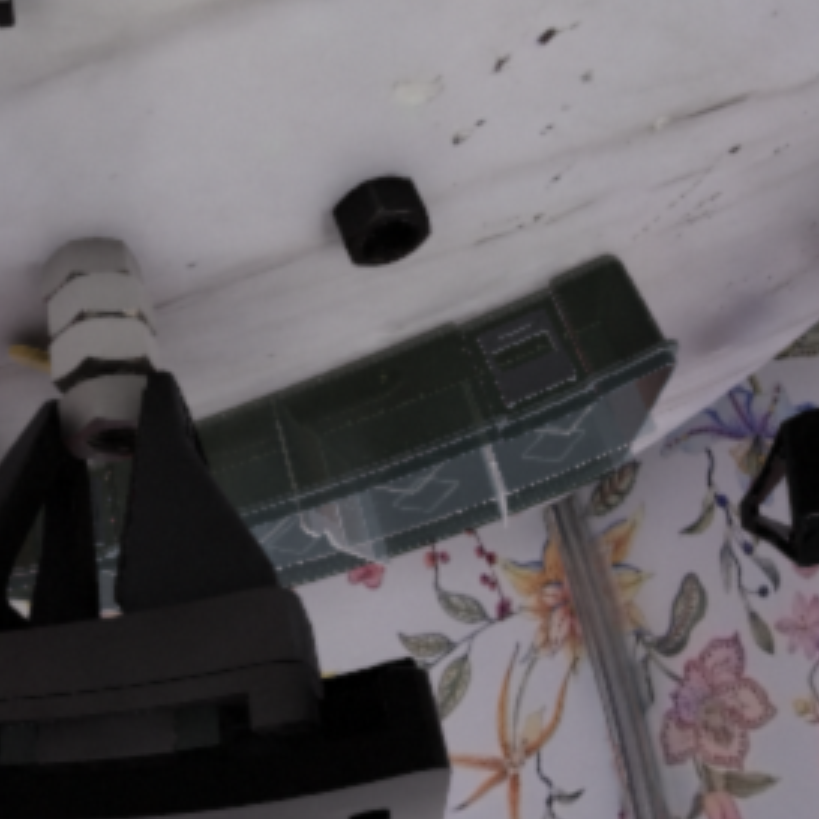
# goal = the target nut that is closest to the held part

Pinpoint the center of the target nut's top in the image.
[110, 385]
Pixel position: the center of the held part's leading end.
[111, 396]
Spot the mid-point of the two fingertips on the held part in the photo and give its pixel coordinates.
[114, 408]
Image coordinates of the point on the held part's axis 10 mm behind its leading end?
[116, 435]
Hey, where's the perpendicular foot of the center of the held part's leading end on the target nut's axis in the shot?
[111, 391]
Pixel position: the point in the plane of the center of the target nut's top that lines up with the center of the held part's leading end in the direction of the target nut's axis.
[110, 390]
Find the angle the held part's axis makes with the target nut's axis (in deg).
1
